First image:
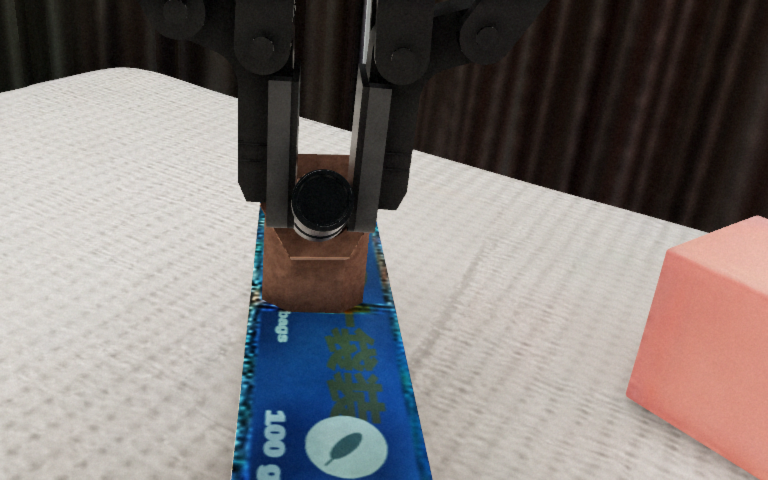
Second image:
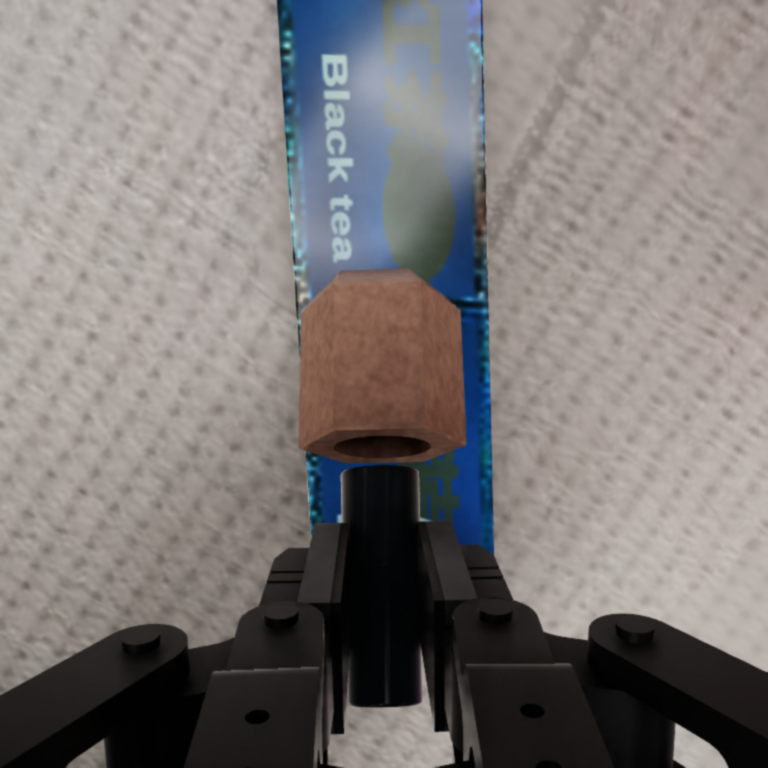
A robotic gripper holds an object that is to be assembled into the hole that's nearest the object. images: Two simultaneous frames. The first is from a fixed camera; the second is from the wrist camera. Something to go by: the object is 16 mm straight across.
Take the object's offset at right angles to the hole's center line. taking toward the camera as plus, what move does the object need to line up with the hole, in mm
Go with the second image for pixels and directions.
+2.5 mm
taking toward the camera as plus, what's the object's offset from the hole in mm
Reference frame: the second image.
-2.5 mm
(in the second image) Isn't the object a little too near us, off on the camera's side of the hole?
No
